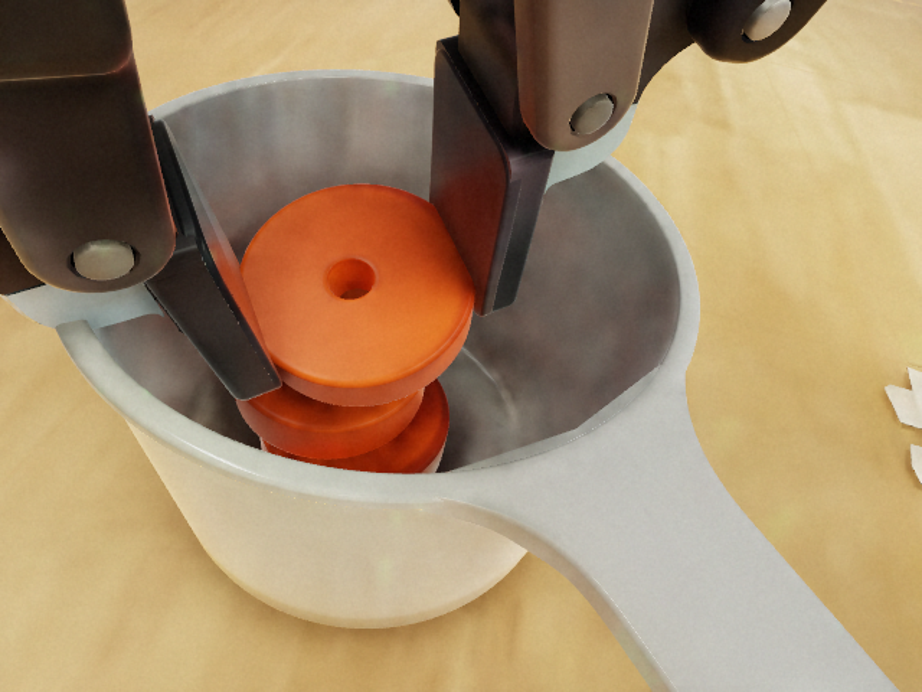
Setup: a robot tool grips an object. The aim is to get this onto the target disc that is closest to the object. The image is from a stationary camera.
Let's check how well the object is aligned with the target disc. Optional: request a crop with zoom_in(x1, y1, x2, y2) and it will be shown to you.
zoom_in(110, 130, 530, 550)
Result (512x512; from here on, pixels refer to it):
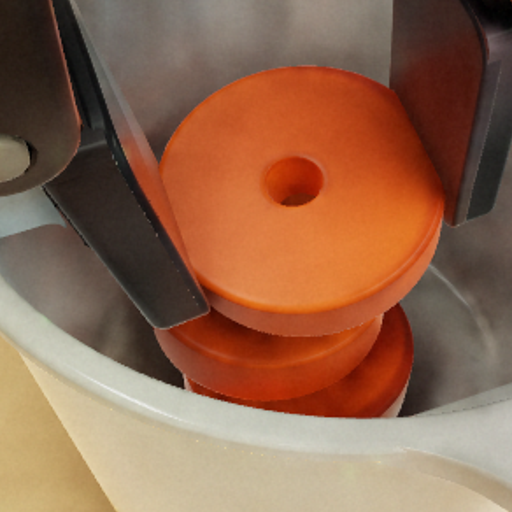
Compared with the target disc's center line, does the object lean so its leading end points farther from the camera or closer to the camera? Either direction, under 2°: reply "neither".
Farther
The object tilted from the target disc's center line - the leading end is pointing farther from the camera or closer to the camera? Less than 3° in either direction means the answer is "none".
Farther
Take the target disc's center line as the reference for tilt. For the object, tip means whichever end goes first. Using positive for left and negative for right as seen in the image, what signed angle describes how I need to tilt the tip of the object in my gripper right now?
7°
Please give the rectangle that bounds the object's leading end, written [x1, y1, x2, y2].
[172, 106, 440, 338]
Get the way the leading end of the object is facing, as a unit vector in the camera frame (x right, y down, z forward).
[-0.06, 0.41, 0.91]
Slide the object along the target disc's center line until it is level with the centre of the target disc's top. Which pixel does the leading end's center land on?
(305, 274)
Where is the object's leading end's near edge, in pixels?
(311, 340)
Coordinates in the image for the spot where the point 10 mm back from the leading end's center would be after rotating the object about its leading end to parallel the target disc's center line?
(312, 159)
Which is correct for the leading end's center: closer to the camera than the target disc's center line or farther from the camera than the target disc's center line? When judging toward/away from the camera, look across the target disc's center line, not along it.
Closer
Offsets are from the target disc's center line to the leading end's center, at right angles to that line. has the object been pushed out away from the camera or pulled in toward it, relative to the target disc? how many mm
pulled in toward the camera, 2.0 mm
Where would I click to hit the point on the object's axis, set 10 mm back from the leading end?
(302, 177)
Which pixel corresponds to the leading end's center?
(309, 214)
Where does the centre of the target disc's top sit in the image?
(271, 263)
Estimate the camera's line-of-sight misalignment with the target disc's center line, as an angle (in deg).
41
